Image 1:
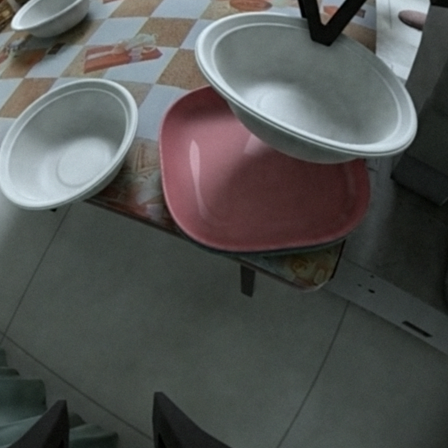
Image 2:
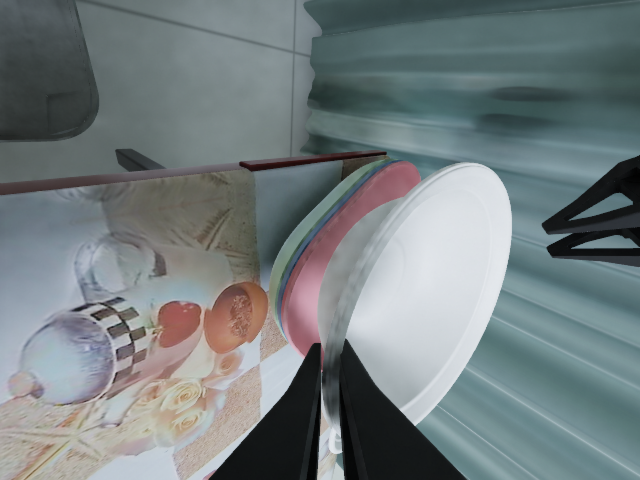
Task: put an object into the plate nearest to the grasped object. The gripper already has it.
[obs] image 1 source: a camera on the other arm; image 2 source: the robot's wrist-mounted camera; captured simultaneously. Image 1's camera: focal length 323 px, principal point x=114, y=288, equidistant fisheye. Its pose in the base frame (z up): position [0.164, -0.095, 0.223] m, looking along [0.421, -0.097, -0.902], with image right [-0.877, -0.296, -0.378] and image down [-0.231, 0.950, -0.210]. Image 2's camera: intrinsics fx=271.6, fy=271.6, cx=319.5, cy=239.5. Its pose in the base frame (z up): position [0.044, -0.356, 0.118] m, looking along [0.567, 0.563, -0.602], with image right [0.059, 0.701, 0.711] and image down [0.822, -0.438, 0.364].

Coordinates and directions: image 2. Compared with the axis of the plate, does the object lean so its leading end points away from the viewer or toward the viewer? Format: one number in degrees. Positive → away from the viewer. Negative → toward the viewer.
12
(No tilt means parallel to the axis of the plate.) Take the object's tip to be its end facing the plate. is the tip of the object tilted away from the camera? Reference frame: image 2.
yes
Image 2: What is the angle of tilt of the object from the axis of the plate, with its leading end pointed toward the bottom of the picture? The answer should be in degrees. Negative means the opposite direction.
1
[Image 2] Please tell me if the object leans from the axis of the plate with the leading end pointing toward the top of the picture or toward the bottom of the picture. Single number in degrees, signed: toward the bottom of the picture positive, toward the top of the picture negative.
1
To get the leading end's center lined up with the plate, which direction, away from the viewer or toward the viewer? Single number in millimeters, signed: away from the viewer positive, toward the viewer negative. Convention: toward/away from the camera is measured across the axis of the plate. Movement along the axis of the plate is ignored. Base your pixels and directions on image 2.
31.8
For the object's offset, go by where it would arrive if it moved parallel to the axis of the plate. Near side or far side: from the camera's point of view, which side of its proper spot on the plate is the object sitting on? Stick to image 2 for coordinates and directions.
Near side
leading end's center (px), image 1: x=297, y=114
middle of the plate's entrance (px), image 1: x=261, y=148
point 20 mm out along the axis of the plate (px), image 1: x=261, y=129
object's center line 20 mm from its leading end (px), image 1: x=305, y=92
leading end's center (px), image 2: x=373, y=278
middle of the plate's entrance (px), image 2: x=372, y=276
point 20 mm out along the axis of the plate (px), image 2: x=396, y=289
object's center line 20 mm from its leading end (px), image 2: x=401, y=293
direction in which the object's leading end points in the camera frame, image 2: [-0.60, -0.28, 0.75]
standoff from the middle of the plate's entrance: 15.5 mm
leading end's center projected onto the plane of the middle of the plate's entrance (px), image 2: x=352, y=267
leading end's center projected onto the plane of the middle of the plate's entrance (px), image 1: x=296, y=129
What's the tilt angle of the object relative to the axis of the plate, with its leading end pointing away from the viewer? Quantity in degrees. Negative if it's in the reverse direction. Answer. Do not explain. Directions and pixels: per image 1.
-7
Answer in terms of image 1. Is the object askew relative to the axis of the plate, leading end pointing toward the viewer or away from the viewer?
toward
